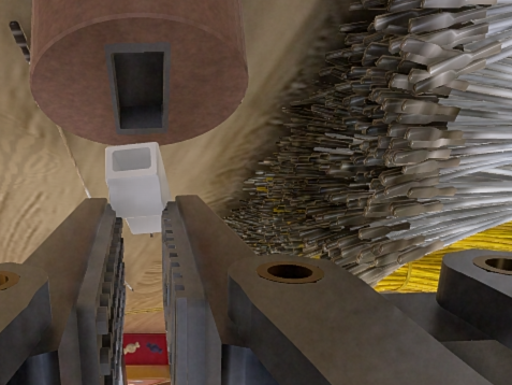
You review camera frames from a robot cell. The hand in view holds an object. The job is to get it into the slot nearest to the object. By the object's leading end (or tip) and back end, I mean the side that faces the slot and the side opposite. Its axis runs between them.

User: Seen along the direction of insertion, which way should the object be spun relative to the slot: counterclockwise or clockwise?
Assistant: It should be spun clockwise.

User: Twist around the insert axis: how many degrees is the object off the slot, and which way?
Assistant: 7.8°, counterclockwise

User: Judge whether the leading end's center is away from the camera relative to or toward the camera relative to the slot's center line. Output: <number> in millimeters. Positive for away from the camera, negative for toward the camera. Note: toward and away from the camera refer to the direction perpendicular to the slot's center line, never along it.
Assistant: 0.4

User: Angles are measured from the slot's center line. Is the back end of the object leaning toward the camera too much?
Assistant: Yes

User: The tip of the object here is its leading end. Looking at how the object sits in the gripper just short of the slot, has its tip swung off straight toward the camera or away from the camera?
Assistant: Its tip has swung 3.4° away from the camera.

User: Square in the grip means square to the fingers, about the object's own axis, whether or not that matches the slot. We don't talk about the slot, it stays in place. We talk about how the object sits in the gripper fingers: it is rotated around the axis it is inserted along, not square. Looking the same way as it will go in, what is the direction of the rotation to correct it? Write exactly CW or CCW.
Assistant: CW

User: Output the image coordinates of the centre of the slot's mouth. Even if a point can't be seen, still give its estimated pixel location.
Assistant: x=140, y=94

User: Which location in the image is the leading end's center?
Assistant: x=143, y=178

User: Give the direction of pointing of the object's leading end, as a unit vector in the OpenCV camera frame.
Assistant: [-0.04, -0.95, 0.32]

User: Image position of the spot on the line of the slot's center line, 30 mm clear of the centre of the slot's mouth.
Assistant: x=143, y=225

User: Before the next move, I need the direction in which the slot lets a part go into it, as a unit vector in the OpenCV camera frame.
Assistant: [-0.04, -0.96, 0.27]

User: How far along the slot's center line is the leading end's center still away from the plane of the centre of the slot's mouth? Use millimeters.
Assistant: 19.5 mm

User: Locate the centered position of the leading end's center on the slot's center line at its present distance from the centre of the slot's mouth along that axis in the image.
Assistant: x=142, y=177

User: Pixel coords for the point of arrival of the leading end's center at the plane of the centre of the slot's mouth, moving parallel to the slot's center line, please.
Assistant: x=140, y=96

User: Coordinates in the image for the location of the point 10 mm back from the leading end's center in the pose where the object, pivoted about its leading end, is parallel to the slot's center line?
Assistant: x=144, y=223
